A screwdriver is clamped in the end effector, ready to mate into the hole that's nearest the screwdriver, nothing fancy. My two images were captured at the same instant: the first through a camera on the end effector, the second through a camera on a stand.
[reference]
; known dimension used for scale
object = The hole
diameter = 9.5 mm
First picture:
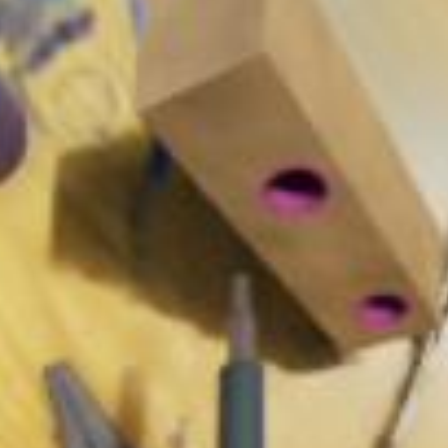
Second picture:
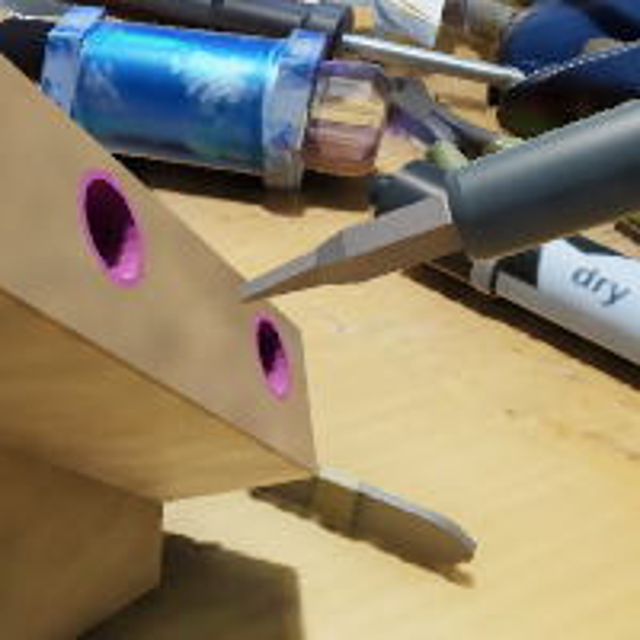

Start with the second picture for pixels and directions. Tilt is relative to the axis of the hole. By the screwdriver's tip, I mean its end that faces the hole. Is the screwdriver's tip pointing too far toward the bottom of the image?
Yes

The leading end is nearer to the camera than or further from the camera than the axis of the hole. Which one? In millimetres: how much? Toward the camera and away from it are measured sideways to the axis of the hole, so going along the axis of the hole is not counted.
nearer, 4.5 mm
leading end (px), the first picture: (241, 275)
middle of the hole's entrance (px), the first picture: (295, 191)
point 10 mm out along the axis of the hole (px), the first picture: (294, 244)
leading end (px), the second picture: (242, 293)
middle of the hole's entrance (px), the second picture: (113, 228)
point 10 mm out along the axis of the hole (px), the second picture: (210, 193)
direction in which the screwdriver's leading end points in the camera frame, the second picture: [-0.84, 0.26, 0.48]
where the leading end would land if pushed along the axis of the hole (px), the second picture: (122, 328)
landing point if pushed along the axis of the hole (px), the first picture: (244, 214)
